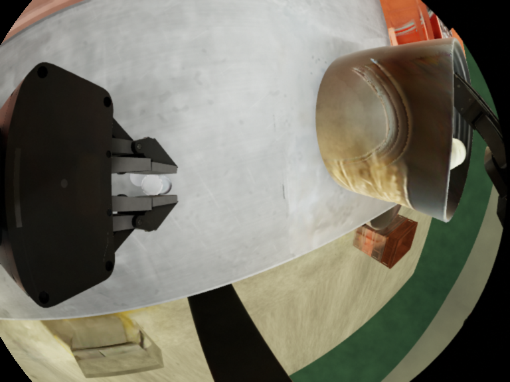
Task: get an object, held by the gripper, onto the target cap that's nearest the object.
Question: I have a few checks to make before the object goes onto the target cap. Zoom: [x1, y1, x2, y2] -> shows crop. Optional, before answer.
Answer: [100, 130, 200, 230]
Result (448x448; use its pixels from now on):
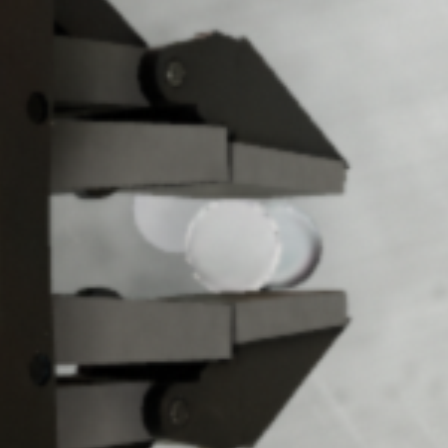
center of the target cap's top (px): [278, 248]
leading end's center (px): [234, 245]
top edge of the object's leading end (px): [227, 196]
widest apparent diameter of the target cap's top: 88 px
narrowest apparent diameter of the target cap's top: 86 px
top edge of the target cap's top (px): [273, 204]
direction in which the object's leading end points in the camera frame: [-0.47, -0.06, 0.88]
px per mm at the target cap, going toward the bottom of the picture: 4.5
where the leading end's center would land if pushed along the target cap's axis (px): [238, 224]
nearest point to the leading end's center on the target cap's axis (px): [277, 271]
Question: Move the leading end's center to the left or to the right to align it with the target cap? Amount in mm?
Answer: right, 8.0 mm
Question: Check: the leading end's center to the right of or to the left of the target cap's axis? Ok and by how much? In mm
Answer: left, 8.0 mm
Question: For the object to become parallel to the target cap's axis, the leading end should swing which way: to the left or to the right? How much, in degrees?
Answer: Unclear from this view: probably between 24° left and 8° right. I'd look again from closer, or from another side.
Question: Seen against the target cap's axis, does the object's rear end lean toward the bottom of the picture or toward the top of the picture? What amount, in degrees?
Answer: Hard to tell from this view: somewhere between 30° up and 2° down. I'd look again from closer, or from another side.
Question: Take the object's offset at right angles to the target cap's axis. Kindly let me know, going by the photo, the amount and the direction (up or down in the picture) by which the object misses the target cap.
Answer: Up, 6.3 mm
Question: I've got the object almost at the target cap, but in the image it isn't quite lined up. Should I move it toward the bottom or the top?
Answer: bottom
